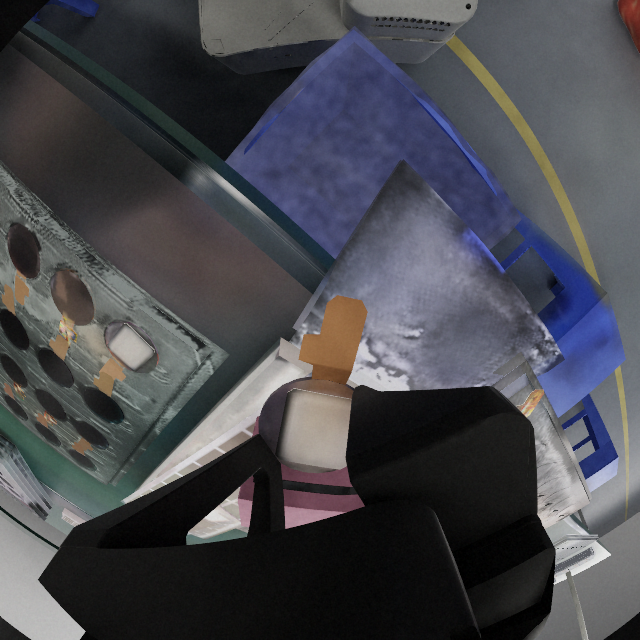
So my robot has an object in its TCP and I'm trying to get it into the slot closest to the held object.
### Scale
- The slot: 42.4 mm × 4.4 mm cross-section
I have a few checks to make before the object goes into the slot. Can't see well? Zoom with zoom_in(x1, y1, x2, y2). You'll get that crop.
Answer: zoom_in(150, 260, 450, 560)
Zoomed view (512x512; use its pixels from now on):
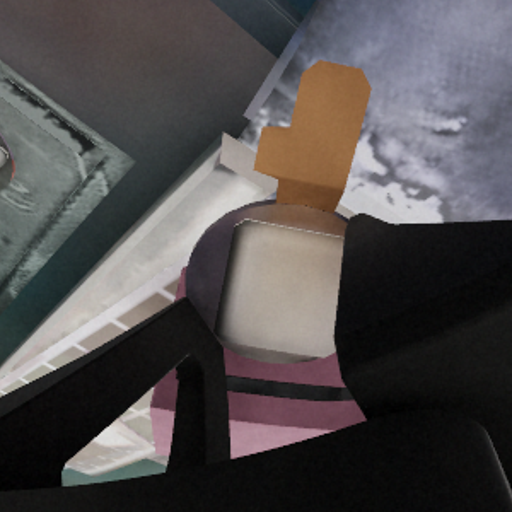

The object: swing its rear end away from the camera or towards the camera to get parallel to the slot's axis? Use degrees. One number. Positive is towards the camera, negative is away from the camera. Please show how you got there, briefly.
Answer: If it were straight, the object would be seen about 31° from end-on
It's seen about 46° from end-on
Its rear end leans 46 - 31 = 15° away from the camera, so its leading end points towards the camera
Final answer: 15

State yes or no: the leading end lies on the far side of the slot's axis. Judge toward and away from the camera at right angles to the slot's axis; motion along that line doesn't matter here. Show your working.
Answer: Leading end at (268, 359), slot at (266, 388)
Gap along the axis ≈ 26.8 mm
Pushed straight in, it lands at (255, 407)
Its miss has a component of 21.4 px towards the camera
Scale that way ≈ 3.13 px/mm
Offset = 21.4 / 3.13 = 6.8 mm
Final answer: No

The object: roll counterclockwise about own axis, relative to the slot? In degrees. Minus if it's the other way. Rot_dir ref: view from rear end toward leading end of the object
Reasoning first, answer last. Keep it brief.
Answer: Across its leading end, its midline runs from (236, 354) to (299, 363)
Matched to the slot, that would run from (236, 355) to (299, 363)
So it's rolled about 0°
Final answer: 0

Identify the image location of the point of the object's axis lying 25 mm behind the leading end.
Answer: (286, 274)

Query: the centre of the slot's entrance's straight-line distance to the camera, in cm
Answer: 15.4 cm

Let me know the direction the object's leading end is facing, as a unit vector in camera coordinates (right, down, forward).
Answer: [-0.17, 0.94, 0.28]

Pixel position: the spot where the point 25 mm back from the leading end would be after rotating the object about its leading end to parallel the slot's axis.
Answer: (283, 296)
